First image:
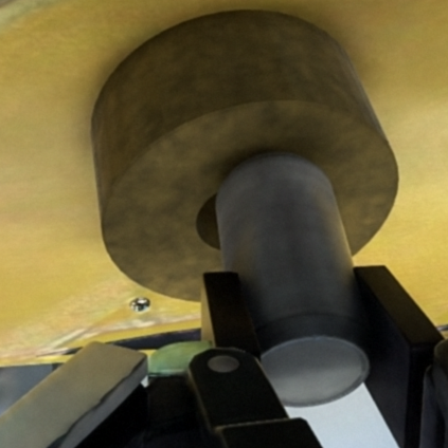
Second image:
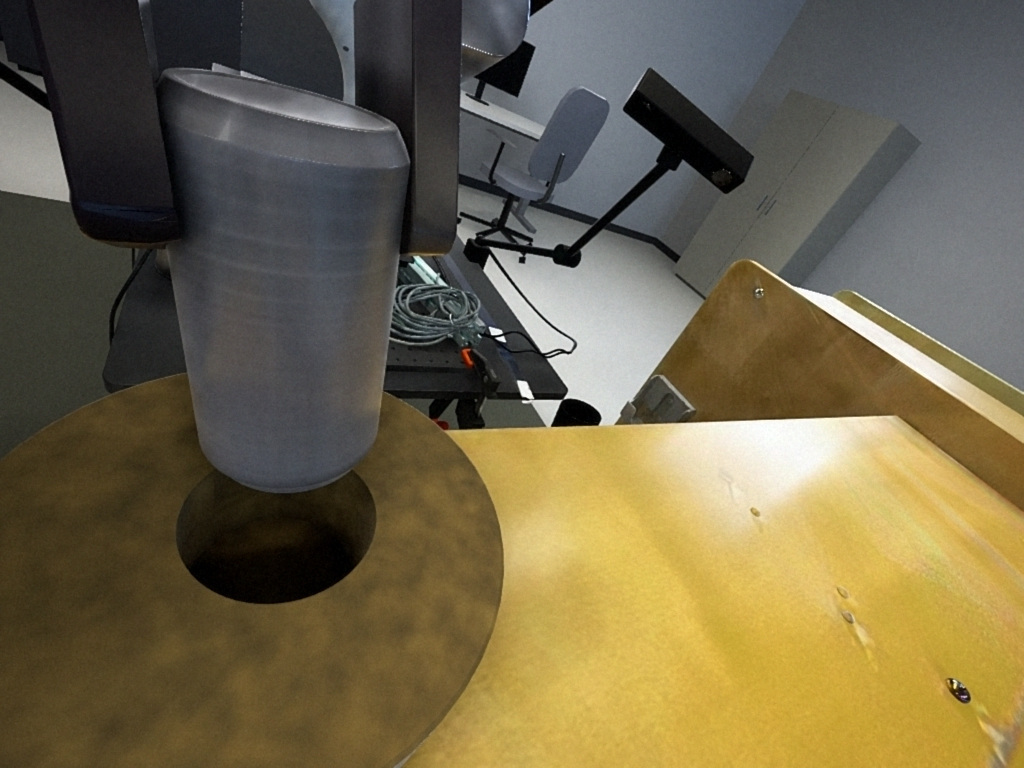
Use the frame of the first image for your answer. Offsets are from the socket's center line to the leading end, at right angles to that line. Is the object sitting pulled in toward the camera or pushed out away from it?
Pulled in toward the camera, 11.5 mm.
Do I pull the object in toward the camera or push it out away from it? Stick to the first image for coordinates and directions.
Push it out away from the camera, 11.5 mm.
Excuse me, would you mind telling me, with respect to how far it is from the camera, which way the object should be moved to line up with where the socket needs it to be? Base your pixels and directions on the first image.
Farther from the camera
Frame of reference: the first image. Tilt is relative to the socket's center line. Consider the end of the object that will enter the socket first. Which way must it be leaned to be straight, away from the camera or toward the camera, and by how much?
Toward the camera, 6.9°
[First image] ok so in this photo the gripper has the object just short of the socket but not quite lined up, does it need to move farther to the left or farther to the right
farther to the left
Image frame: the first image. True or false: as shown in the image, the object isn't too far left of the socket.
True
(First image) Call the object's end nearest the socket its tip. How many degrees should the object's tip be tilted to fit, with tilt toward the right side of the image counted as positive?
-3.9°
